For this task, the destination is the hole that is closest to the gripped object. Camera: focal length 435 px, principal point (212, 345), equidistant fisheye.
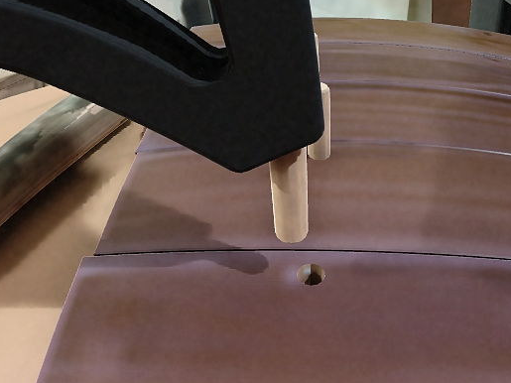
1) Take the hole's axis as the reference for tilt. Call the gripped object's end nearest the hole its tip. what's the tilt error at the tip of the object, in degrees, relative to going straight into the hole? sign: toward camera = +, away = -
+4°
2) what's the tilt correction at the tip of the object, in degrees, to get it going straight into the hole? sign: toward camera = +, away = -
-4°
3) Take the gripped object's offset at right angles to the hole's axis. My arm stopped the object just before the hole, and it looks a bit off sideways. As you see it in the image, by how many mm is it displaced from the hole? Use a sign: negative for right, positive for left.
+3 mm
